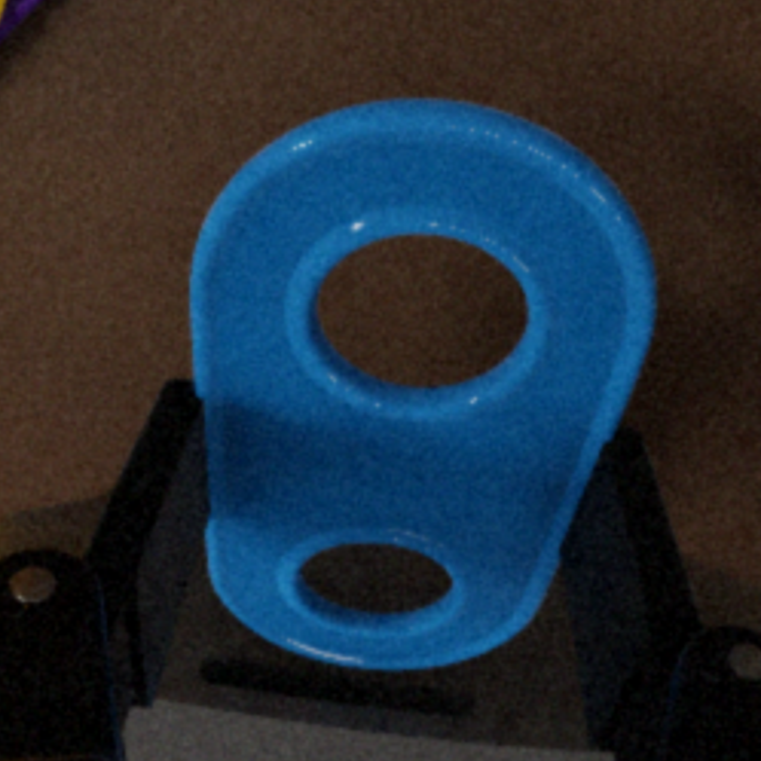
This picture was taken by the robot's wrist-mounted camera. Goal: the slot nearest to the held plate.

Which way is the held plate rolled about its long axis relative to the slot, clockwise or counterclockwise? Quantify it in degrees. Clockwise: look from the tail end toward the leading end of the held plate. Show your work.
Across its leading end, its midline runs from (315, 655) to (409, 665)
Matched to the slot, that would run from (315, 654) to (409, 666)
So it's rolled about 1° counterclockwise
Answer: counterclockwise, 1°

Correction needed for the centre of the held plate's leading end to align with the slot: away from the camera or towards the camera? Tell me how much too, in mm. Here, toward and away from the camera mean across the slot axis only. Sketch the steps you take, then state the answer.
Leading end at (362, 660), slot at (338, 688)
Gap along the axis ≈ 4.8 mm
Pushed straight in, it lands at (359, 677)
Its miss has a component of 15.3 px away from the camera
Scale that way ≈ 4.32 px/mm
Offset = 15.3 / 4.32 = 3.5 mm
Answer: towards, 3.5 mm

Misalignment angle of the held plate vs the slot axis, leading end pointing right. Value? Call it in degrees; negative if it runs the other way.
0

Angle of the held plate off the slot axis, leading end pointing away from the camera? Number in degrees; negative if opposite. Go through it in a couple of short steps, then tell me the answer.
If it were straight, the held plate would be seen about 40° from end-on
It's seen about 29° from end-on
Its tail end leans 40 - 29 = 11° towards the camera, so its leading end points away from the camera
Answer: +11

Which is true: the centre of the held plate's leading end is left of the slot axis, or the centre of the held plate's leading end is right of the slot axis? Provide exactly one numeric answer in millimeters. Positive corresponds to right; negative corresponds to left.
+3.4

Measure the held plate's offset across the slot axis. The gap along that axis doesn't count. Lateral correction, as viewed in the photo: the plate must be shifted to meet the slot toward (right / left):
Left
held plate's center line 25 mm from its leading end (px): (375, 584)
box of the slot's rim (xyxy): [197, 654, 475, 718]
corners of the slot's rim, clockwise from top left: (204, 654), (475, 691), (475, 718), (197, 681)
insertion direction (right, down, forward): [-0.12, 0.84, 0.53]
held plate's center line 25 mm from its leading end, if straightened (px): (380, 561)
